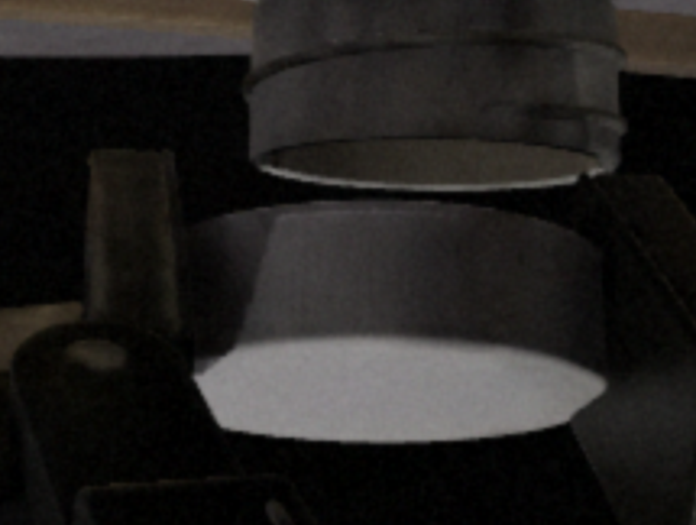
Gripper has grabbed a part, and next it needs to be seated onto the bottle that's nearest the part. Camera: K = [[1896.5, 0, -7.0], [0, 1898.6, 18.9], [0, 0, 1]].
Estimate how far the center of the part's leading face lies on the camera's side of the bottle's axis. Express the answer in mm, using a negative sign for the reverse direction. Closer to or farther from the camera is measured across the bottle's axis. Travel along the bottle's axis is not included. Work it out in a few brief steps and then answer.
Leading end at (368, 269), bottle at (431, 165)
Gap along the axis ≈ 11.6 mm
Pushed straight on, it lands at (368, 139)
Its miss has a component of 25.4 px toward the camera
Scale that way ≈ 1.67 px/mm
Offset = 25.4 / 1.67 = 15.2 mm
=> 15.2

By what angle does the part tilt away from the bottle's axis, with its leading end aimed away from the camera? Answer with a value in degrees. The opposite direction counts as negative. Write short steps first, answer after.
If it were straight, the part would be seen about 85° from end-on
It's seen about 74° from end-on
Its tail end leans 85 - 74 = 11° toward the camera, so its leading end points away from the camera
=> 11

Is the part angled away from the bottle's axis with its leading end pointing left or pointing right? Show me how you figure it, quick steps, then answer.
Leading end at (368, 269)
10 mm back along its center line: (371, 382)
If it were straight, that would be at (367, 384)
The difference has a component of 4.0 px right
At about 11.77 px/mm, that's 4.0 / 11.77 = 0.3 mm
Its tail end leans asin(0.3 / 10) = 2° that way, so its leading end points left
=> left
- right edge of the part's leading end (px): (604, 268)
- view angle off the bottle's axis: 81°
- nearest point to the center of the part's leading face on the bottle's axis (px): (431, 286)
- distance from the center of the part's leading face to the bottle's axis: 16.3 mm
